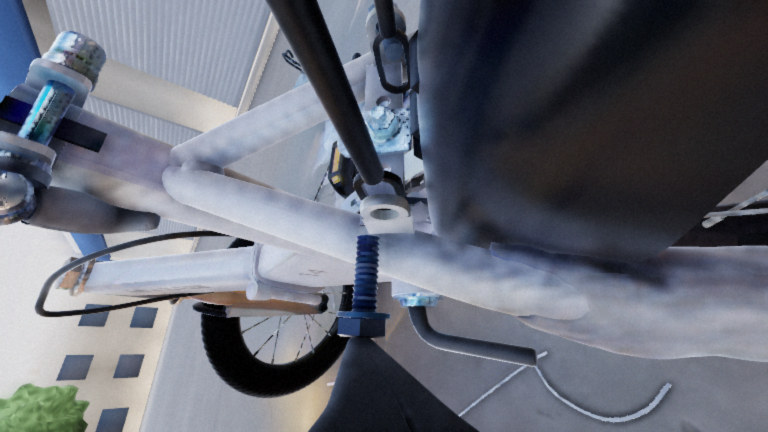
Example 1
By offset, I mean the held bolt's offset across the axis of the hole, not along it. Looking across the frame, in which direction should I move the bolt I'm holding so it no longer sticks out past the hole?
To the right.
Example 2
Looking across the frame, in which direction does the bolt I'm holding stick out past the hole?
To the left.
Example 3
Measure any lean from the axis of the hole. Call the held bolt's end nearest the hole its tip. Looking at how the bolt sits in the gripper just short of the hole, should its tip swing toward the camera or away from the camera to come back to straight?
Its tip should swing 5° away from the camera.
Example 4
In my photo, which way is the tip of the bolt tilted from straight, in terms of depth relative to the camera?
Toward the camera
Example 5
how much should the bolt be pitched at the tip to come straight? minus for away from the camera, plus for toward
-5°
